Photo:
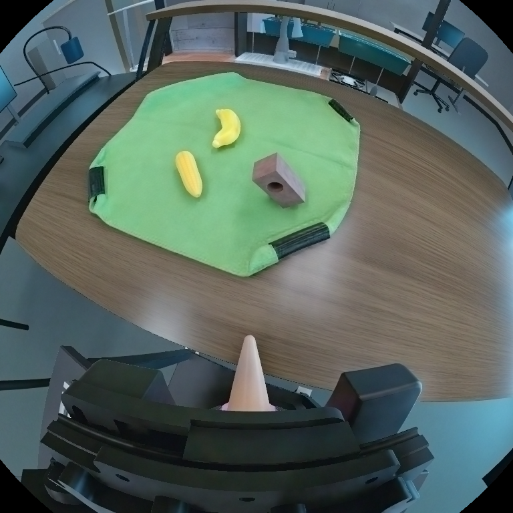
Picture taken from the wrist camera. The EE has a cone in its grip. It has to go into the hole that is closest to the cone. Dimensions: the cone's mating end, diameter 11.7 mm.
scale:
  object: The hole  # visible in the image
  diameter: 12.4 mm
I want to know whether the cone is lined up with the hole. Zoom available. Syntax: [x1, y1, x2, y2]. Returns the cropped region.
[130, 80, 450, 400]
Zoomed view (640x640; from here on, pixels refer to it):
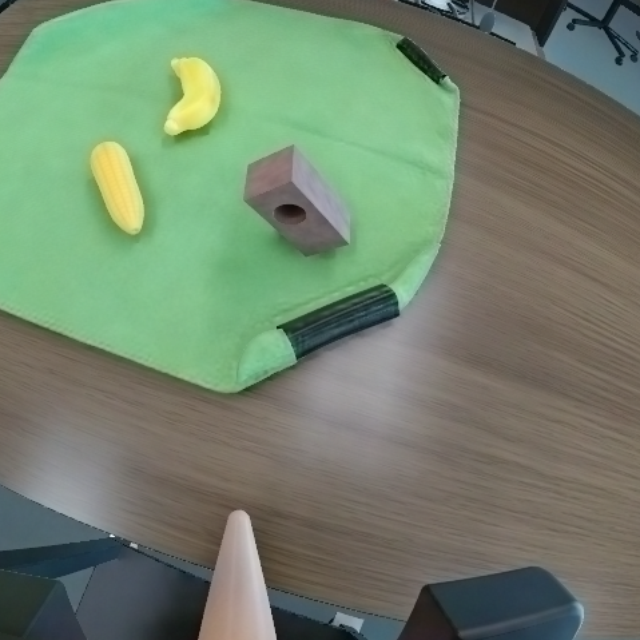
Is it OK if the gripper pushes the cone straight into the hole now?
Not yet. Swing the cone's rear end 4° left and 16° towards the camera, pivoting on its leading end. Shift the cone 8 mm right. Then guide it straight in.
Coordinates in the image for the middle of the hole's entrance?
(289, 214)
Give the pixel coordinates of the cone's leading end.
(239, 510)
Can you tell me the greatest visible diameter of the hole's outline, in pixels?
33 px
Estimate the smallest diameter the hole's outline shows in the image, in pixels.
20 px
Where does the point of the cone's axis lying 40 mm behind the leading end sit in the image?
(236, 629)
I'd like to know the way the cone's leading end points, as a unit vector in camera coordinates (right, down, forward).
[0.02, -1.00, 0.09]
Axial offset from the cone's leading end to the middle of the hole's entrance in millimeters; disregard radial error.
104 mm
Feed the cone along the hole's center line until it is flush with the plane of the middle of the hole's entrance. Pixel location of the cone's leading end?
(268, 212)
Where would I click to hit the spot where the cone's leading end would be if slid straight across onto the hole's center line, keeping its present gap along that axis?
(267, 512)
